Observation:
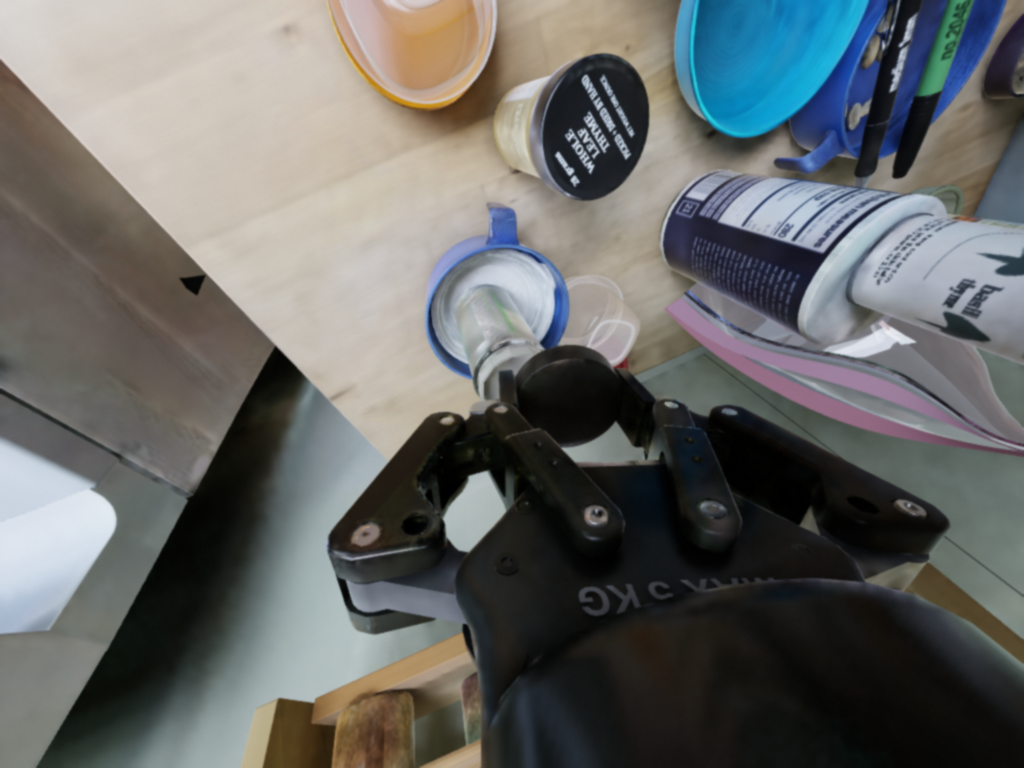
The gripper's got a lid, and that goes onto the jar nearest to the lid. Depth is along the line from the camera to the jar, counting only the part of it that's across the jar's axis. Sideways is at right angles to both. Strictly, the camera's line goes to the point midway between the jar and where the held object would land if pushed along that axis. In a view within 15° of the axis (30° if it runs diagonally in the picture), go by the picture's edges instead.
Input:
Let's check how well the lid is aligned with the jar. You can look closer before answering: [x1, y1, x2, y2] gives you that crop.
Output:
[430, 240, 660, 470]
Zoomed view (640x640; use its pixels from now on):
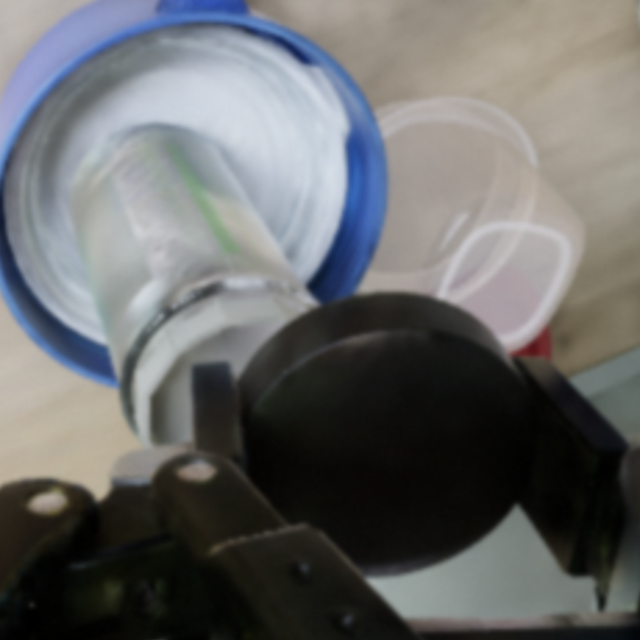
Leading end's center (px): (372, 423)
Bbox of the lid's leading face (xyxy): [225, 290, 517, 535]
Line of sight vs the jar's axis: 40 degrees
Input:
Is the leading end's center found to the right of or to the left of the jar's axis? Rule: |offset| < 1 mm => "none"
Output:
Right
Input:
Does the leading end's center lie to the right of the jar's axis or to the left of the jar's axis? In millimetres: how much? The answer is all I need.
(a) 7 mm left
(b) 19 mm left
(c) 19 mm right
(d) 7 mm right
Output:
c
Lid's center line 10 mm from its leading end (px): (384, 457)
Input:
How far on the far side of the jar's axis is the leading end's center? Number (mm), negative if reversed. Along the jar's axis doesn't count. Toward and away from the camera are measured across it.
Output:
-10
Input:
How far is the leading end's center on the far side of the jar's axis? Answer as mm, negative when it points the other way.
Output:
-10
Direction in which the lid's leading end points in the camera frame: [-0.07, -0.54, 0.84]
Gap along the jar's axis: 31 mm
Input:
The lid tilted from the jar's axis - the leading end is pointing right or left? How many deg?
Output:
9 degrees right
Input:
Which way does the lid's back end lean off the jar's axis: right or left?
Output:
Left
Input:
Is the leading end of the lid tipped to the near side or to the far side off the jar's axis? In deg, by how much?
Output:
8 degrees to the far side
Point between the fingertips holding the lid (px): (361, 401)
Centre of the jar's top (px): (245, 408)
